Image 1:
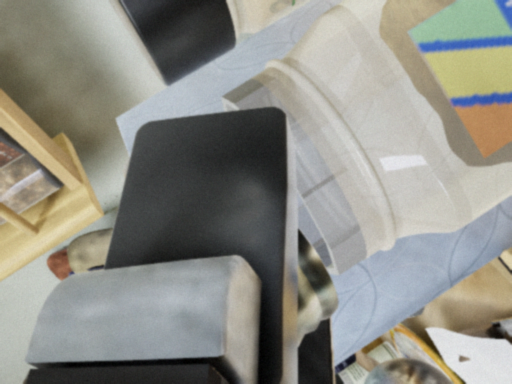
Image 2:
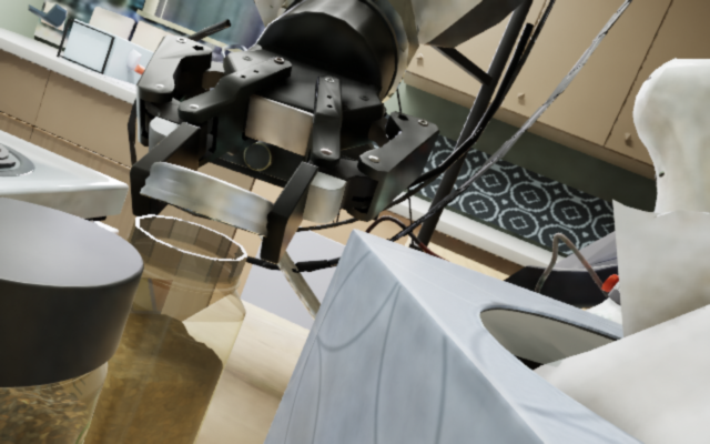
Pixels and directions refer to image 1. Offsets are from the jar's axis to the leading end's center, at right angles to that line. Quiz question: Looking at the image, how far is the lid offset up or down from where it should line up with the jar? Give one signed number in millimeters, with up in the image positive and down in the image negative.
-2.2 mm
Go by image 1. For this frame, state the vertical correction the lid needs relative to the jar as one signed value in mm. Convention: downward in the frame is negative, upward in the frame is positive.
+2.2 mm
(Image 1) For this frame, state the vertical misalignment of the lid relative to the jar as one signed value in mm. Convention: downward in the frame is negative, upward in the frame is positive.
-2.2 mm
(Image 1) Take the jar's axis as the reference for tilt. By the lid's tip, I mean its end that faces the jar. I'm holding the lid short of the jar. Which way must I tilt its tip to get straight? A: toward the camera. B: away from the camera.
A
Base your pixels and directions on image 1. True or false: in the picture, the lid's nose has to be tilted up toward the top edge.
False
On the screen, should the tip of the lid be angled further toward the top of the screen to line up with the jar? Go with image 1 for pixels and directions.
No
